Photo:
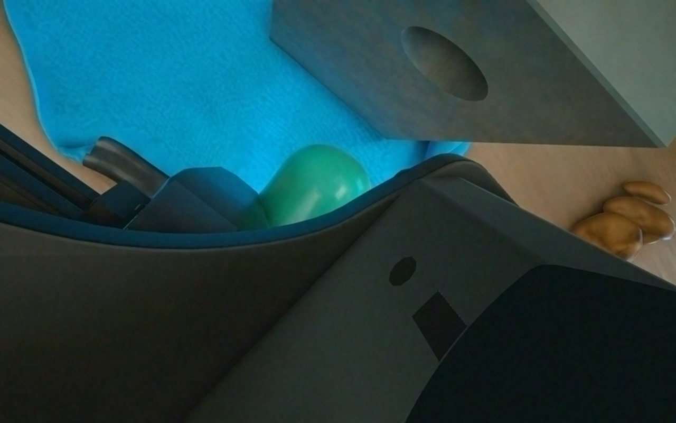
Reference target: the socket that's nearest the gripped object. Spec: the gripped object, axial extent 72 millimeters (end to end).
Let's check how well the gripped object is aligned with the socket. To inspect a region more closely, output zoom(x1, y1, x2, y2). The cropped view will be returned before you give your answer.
zoom(220, 0, 570, 350)
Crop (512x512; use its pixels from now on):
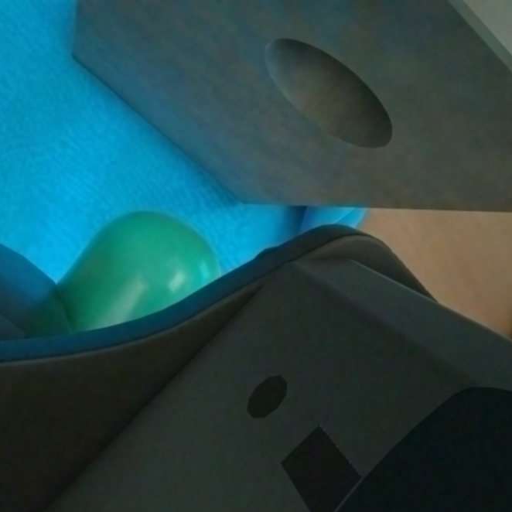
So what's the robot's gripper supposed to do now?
Swing the gripped object's rear end 8° right and 4° towards the camera, pivoting on its leading end. Shift the gripped object 2 mm right. Then slide it straight in.
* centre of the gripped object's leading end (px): [200, 235]
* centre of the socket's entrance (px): [325, 97]
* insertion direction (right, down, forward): [0.61, -0.79, -0.03]
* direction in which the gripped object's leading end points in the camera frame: [0.72, -0.69, -0.10]
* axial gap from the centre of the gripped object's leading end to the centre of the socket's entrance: 28 mm
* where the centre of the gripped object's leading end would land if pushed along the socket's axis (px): [314, 87]
